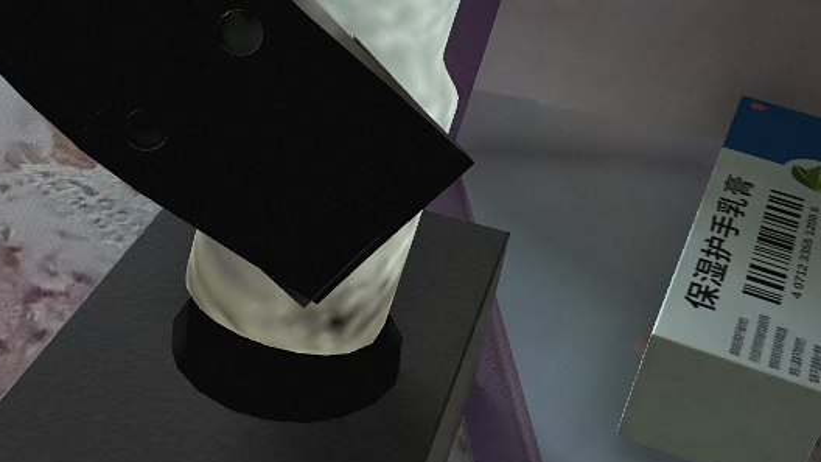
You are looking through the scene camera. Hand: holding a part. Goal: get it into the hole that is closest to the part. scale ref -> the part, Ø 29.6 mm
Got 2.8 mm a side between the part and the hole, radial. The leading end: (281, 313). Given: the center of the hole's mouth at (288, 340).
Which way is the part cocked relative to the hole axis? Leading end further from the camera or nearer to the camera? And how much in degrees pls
15° nearer
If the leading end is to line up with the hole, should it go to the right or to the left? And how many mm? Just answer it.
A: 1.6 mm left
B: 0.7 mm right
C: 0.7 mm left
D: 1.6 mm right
D
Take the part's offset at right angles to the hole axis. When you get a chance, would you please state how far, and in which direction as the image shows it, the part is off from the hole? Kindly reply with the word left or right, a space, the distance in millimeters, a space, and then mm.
left 1.6 mm
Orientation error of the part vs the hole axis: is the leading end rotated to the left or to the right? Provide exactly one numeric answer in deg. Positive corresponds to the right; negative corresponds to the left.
-10
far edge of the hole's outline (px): (295, 271)
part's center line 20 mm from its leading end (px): (318, 187)
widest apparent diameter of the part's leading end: 199 px
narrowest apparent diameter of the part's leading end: 76 px
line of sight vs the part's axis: 68°
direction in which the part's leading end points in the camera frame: [-0.29, 0.88, 0.38]
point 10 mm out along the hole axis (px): (294, 288)
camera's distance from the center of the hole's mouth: 17.5 cm
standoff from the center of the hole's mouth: 5.5 mm
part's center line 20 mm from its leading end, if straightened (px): (292, 198)
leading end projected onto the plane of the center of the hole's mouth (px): (278, 342)
